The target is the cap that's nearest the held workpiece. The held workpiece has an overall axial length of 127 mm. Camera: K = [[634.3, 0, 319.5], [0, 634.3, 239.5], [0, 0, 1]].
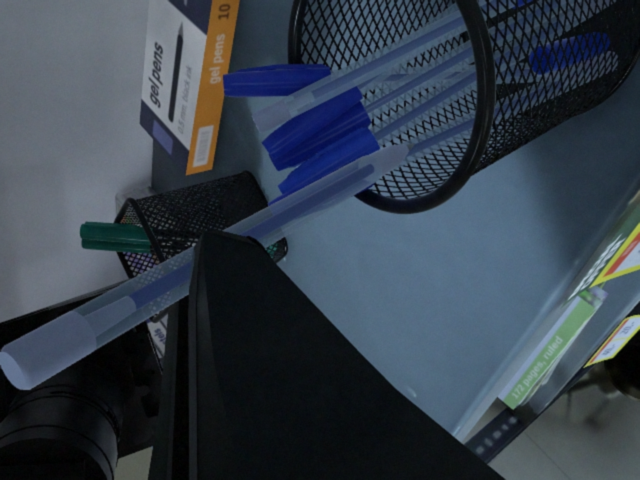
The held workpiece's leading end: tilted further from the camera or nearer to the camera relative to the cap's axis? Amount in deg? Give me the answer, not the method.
further, 15°
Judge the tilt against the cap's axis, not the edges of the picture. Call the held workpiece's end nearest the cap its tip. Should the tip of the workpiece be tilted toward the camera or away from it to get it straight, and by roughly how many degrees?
Toward the camera, 15°
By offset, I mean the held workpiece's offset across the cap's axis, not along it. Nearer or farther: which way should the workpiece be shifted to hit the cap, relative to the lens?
Nearer
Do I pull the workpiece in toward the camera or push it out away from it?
Pull it in toward the camera, 4.2 mm.
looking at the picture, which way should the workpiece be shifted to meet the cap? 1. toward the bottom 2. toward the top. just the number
2
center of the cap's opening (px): [540, 60]
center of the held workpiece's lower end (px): [413, 144]
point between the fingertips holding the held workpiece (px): [250, 265]
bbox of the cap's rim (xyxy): [530, 48, 550, 71]
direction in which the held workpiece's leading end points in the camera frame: [0.57, -0.37, 0.73]
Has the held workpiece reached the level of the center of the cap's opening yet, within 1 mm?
no
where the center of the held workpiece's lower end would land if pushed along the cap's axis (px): [539, 99]
